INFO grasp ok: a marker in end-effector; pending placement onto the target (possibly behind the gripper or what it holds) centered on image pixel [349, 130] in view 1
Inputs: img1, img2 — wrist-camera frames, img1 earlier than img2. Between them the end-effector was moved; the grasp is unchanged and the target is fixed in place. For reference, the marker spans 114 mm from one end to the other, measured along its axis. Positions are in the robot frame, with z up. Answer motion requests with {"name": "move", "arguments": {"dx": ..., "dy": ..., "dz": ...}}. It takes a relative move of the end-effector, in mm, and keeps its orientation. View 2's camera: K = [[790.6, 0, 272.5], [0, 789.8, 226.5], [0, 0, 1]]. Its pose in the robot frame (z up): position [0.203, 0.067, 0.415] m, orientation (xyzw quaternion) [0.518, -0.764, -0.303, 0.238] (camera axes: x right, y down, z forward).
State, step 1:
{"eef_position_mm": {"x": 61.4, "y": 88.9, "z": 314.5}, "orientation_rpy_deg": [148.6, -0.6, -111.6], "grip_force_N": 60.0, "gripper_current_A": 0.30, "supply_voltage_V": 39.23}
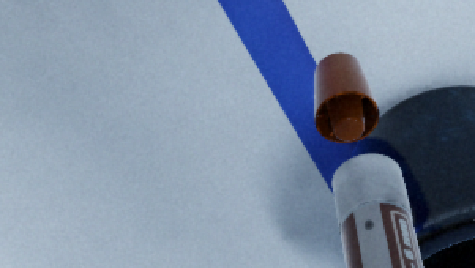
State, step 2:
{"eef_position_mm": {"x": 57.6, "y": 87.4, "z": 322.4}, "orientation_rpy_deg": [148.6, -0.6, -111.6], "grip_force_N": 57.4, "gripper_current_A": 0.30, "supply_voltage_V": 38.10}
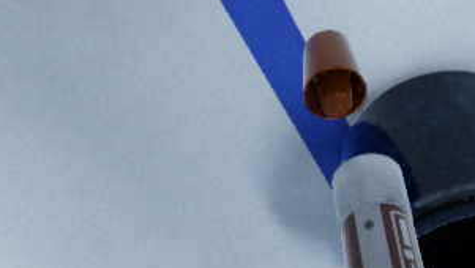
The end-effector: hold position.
{"name": "move", "arguments": {"dx": 0.0, "dy": 0.0, "dz": 0.0}}
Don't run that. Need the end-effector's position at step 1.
{"x": 61.4, "y": 88.9, "z": 314.5}
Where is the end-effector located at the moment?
{"x": 57.6, "y": 87.4, "z": 322.4}
